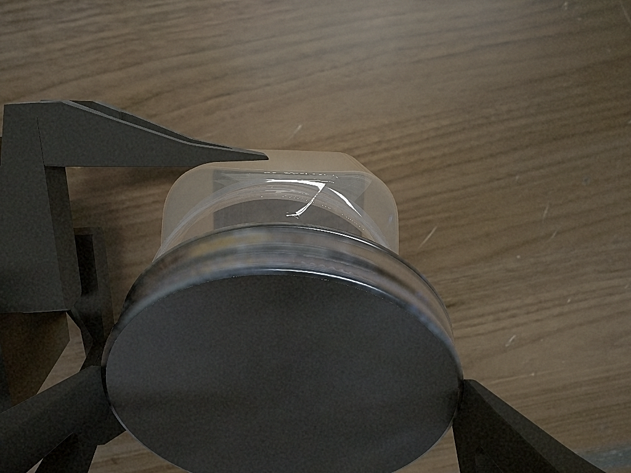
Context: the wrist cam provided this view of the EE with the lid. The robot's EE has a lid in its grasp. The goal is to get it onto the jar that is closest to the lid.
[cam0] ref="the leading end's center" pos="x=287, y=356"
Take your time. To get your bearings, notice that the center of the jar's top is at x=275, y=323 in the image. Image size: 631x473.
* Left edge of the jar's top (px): x=140, y=311
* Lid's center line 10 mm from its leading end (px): x=284, y=388
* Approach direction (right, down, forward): [-0.03, -0.26, 0.97]
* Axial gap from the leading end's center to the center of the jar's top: 16 mm
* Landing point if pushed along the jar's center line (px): x=289, y=328
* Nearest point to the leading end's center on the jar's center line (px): x=271, y=350
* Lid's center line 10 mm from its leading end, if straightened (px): x=285, y=377
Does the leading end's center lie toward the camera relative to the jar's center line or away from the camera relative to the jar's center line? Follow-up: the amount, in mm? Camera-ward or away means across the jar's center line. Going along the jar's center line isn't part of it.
Away, 1 mm
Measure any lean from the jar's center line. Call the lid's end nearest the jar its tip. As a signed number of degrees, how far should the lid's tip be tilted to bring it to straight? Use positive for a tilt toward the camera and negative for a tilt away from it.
-20°
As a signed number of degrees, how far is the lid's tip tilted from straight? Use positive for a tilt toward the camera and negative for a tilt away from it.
+20°
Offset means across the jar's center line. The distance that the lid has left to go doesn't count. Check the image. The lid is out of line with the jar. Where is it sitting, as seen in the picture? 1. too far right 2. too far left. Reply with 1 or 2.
1
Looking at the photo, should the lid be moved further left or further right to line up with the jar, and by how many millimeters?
Further left, 4 mm
